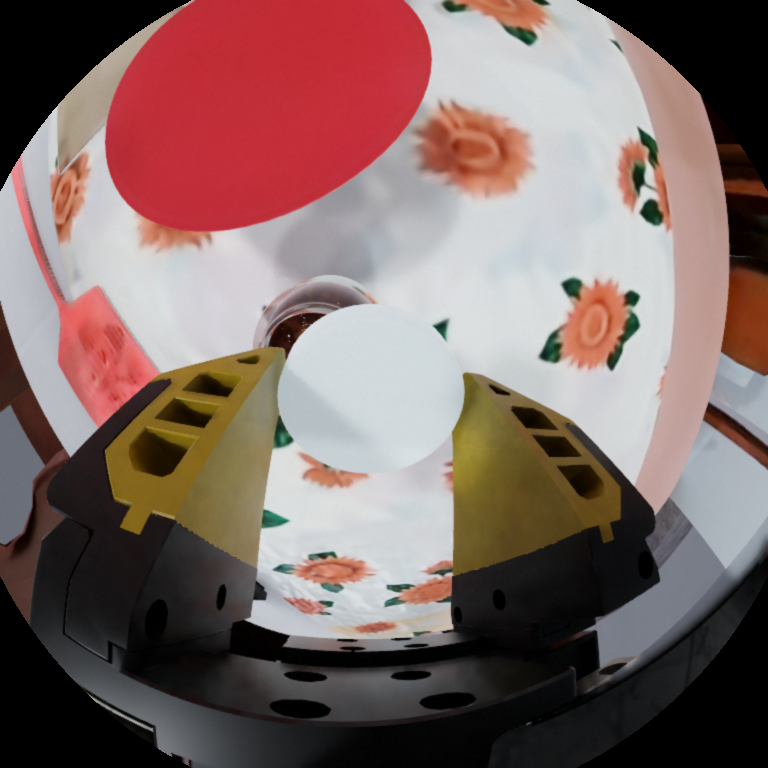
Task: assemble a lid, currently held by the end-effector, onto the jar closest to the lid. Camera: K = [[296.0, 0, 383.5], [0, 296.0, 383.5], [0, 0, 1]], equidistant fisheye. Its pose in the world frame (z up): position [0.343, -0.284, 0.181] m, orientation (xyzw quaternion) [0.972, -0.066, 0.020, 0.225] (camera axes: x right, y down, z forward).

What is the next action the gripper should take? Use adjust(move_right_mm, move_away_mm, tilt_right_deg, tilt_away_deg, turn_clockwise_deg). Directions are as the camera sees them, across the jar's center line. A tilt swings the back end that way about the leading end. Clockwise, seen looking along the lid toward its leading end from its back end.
adjust(-21.4, 7.7, -2, -5, 0)
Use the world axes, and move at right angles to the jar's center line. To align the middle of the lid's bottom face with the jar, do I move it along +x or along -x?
-x
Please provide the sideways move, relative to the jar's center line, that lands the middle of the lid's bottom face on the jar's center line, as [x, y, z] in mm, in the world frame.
[-22.8, -0.3, 0.0]
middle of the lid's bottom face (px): (370, 389)
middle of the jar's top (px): (313, 369)
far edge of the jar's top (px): (307, 422)
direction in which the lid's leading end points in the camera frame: [-0.08, -0.52, 0.85]
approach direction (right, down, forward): [-0.07, -0.43, 0.90]
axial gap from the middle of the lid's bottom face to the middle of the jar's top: 25.3 mm
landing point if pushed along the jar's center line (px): (368, 361)
